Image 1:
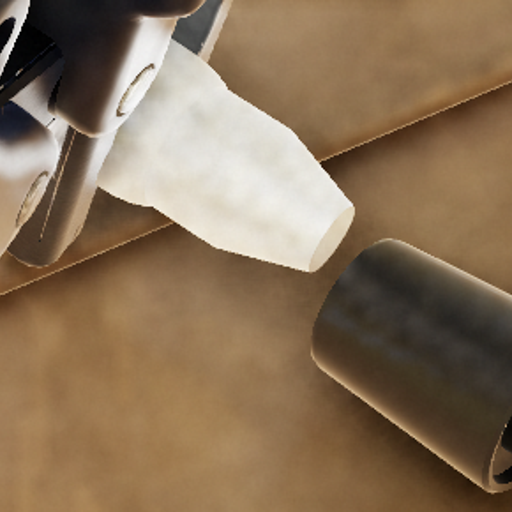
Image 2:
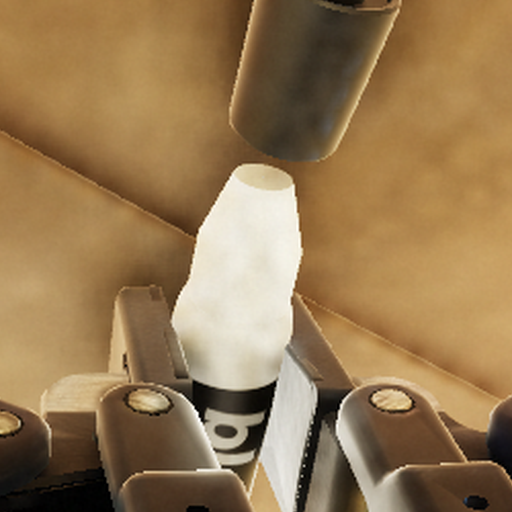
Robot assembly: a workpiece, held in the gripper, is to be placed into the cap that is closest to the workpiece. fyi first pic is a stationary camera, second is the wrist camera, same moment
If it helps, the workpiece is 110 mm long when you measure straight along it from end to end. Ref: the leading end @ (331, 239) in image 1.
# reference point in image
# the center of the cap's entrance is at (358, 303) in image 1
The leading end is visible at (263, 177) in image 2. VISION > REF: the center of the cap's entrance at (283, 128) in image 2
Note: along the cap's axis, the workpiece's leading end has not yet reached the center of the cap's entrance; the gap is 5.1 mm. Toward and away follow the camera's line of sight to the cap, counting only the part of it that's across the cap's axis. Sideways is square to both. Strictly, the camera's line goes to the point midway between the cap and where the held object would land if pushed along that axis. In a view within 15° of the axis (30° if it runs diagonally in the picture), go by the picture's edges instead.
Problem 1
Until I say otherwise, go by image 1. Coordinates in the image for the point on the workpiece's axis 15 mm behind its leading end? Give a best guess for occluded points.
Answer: (213, 163)
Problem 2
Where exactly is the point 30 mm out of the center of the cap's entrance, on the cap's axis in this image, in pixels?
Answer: (140, 170)
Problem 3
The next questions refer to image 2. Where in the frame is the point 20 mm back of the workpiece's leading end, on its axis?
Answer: (236, 304)
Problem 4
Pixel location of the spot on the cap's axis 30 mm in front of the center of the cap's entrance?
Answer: (223, 294)
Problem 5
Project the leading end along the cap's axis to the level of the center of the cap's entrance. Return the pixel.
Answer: (274, 145)
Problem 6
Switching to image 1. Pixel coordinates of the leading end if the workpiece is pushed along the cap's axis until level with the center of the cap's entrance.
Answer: (370, 263)
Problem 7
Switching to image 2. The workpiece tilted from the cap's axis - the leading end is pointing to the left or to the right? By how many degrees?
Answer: left, 7°
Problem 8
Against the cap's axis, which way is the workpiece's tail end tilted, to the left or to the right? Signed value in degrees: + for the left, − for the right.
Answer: -7
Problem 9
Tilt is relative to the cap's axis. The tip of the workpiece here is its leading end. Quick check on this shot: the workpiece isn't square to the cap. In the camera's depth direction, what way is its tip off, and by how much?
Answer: Away from the camera, 8°
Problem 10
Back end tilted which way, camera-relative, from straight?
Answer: Toward the camera.
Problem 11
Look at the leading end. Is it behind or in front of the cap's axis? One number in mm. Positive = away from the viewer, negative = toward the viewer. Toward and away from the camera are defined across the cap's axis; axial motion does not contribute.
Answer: -5.0
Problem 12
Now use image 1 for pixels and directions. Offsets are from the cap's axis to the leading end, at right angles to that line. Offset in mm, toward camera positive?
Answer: 2.9 mm
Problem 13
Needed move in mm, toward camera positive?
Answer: -2.9 mm
